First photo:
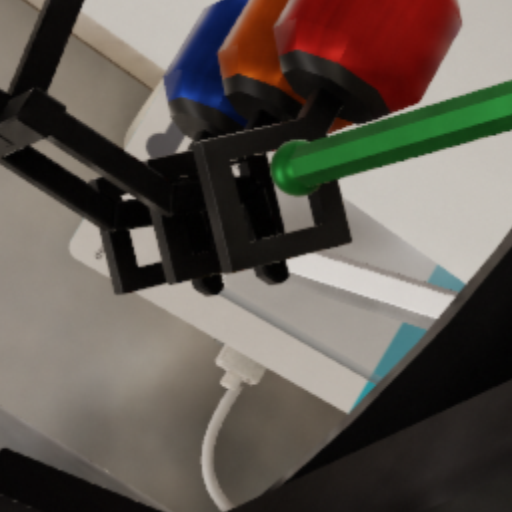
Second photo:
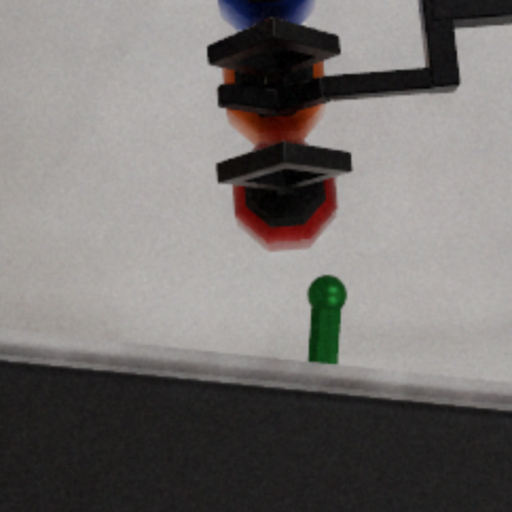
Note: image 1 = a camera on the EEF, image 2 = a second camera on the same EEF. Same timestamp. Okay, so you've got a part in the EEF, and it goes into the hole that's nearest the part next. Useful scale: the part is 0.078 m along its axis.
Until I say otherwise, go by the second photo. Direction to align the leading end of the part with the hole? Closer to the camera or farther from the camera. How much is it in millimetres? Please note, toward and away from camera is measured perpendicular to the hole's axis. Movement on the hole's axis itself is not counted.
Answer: 2.3 mm farther
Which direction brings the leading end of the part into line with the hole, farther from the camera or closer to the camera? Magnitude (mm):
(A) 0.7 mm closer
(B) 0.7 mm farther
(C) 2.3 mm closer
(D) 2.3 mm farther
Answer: D
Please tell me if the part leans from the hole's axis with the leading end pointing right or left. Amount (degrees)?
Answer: 9° right
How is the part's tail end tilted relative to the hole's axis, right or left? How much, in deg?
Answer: 9° left
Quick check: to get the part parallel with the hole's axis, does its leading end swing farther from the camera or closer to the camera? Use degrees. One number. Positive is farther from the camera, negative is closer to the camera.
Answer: +10
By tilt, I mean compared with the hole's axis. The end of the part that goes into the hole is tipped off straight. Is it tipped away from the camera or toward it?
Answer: toward
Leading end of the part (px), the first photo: [282, 172]
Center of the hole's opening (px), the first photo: [220, 207]
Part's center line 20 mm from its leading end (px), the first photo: [409, 135]
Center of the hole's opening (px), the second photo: [274, 59]
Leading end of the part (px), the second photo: [328, 275]
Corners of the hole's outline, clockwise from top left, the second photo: [232, 62], [274, 46], [316, 56], [274, 72]
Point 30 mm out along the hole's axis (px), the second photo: [293, 267]
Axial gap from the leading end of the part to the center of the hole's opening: 31.7 mm
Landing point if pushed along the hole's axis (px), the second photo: [307, 51]
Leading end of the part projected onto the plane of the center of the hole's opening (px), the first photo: [173, 204]
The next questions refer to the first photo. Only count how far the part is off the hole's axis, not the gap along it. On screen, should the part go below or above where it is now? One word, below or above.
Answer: below
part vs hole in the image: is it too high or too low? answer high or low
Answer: high
